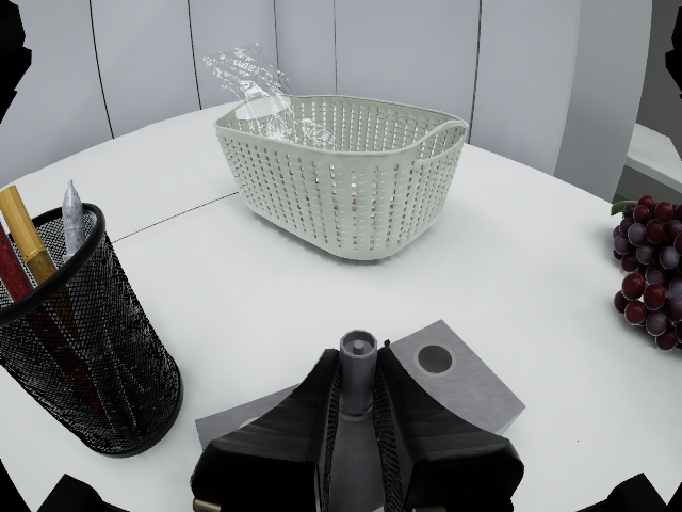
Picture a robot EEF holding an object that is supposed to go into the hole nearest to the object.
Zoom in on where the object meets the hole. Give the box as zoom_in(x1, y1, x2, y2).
zoom_in(290, 330, 420, 460)
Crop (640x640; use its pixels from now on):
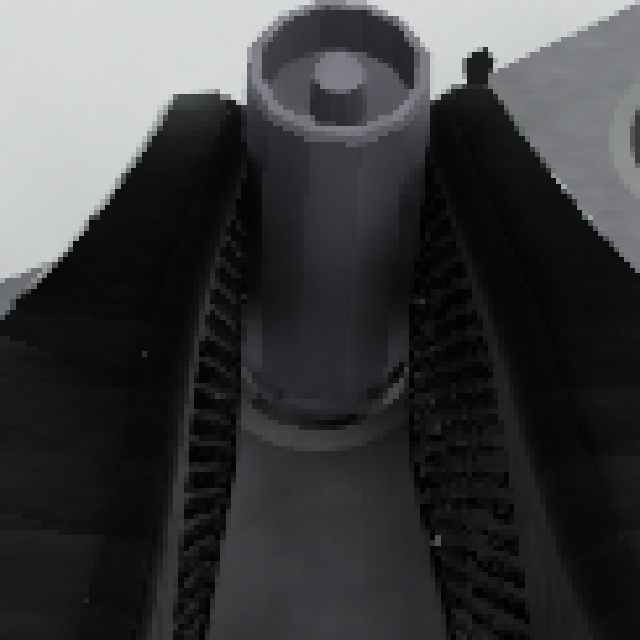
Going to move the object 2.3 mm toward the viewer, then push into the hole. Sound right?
Not yet. That move goes the wrong way. Move the object 2.3 mm away from the viewer. Then push it straight in.
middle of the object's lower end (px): (324, 340)
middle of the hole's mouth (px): (319, 344)
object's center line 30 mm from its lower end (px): (336, 123)
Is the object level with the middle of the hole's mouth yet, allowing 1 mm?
no
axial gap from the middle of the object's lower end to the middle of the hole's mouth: 5.0 mm
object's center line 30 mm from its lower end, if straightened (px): (330, 133)
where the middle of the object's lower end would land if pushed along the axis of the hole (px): (323, 368)
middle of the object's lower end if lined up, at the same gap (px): (320, 316)
